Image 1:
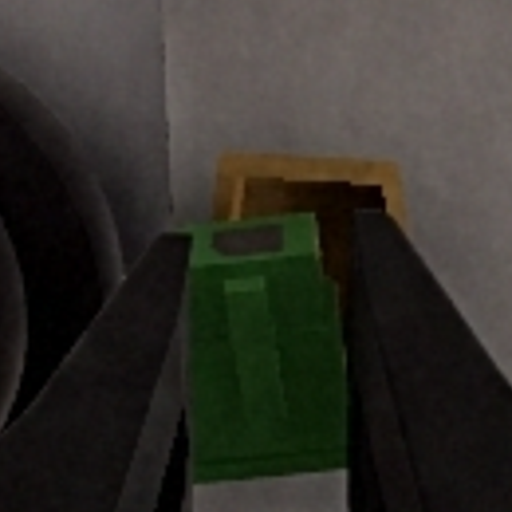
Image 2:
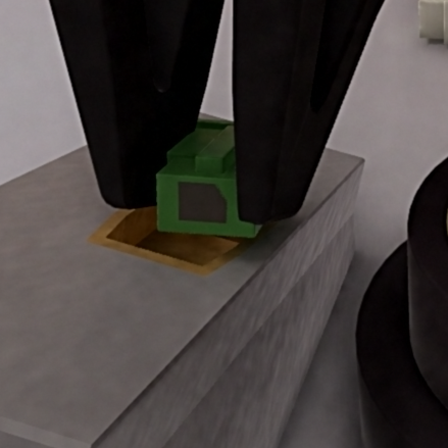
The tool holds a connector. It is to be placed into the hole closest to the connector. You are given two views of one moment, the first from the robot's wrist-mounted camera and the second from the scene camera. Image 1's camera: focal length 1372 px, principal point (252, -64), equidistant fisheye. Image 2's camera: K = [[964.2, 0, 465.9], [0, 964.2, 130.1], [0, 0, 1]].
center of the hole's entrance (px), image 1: (309, 290)
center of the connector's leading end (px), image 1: (260, 320)
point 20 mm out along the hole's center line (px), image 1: (267, 422)
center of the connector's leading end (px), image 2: (228, 210)
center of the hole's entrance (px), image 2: (191, 222)
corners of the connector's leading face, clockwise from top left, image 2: (199, 181), (296, 188), (262, 242), (148, 234)
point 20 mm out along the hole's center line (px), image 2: (217, 78)
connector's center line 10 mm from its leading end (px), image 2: (228, 137)
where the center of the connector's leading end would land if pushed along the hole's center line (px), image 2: (225, 225)
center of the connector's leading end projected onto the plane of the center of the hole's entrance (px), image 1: (265, 306)

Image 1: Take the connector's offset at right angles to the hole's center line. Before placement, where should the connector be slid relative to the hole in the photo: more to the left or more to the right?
It should be slid more to the right.

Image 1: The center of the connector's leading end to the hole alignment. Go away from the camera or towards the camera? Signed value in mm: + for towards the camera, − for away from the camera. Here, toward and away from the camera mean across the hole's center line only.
3.1

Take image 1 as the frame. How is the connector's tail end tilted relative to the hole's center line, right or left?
right

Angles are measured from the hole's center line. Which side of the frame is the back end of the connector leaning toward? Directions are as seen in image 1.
Right

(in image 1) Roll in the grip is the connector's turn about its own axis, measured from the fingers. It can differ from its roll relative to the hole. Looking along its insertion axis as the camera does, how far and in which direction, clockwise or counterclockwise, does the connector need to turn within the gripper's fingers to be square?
It needs to turn 8° clockwise in the fingers.

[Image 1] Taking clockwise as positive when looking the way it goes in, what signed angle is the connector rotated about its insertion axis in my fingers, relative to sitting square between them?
-8°

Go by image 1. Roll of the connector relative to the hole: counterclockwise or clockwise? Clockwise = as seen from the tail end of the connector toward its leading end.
counterclockwise

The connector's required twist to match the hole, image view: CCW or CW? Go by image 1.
CW

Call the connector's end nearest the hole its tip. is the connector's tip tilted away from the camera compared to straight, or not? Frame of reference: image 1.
yes

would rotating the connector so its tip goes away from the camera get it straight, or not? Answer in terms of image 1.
no
